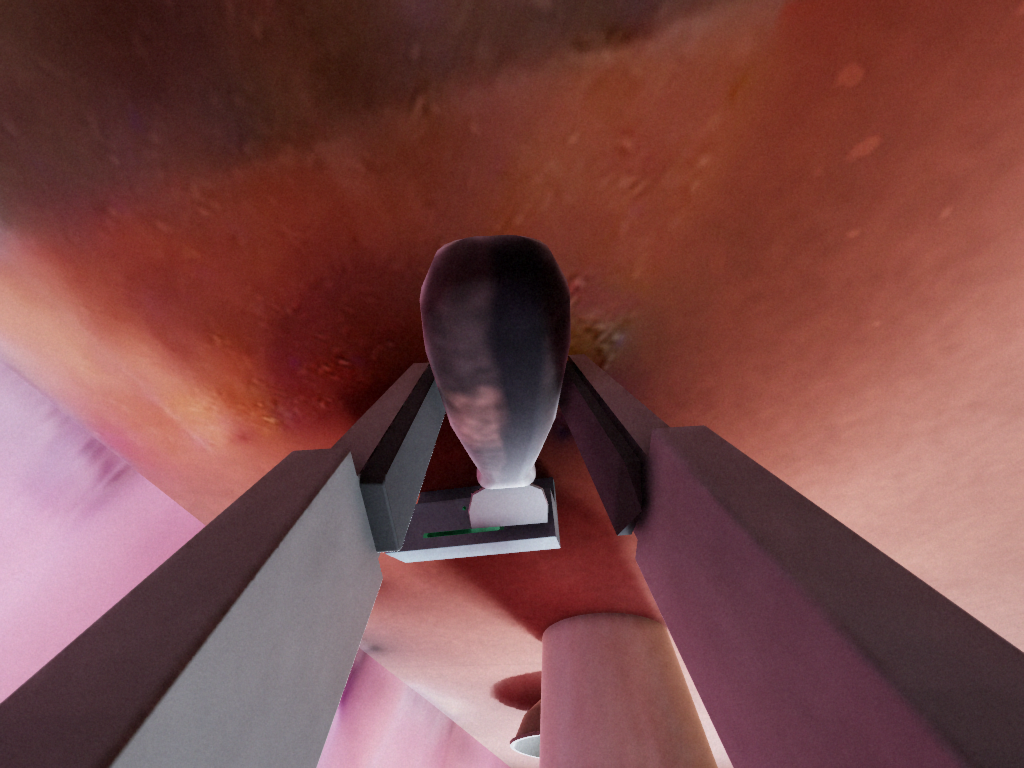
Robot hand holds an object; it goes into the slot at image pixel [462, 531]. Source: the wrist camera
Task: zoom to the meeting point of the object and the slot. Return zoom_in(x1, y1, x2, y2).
zoom_in(280, 250, 650, 620)
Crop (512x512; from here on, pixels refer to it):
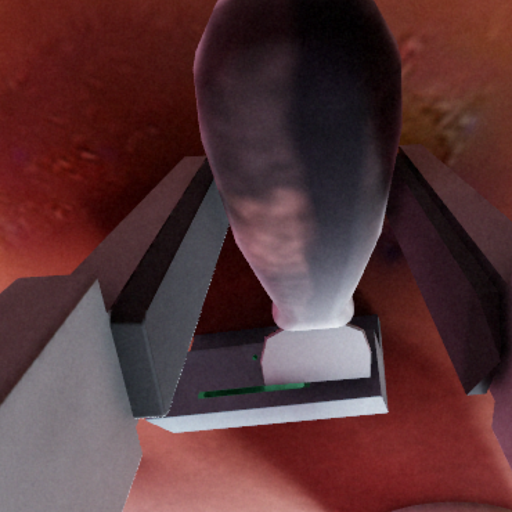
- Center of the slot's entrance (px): (253, 389)
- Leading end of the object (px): (317, 380)
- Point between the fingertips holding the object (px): (305, 186)
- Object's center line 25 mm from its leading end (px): (316, 366)
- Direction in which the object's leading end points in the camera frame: [0.01, 0.59, 0.81]
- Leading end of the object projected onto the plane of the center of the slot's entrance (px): (320, 384)
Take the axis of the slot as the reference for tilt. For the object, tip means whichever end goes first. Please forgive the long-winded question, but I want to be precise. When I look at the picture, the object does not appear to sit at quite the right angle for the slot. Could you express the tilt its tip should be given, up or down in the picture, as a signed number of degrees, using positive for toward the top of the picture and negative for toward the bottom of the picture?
-4°
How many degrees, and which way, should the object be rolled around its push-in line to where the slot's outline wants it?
2° clockwise.
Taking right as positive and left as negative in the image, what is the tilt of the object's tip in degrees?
-12°
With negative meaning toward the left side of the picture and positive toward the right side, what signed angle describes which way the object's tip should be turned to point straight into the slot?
+12°
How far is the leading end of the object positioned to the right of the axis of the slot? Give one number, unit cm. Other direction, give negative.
3.40
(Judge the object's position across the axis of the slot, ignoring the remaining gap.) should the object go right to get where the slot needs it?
no
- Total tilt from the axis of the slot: 12°
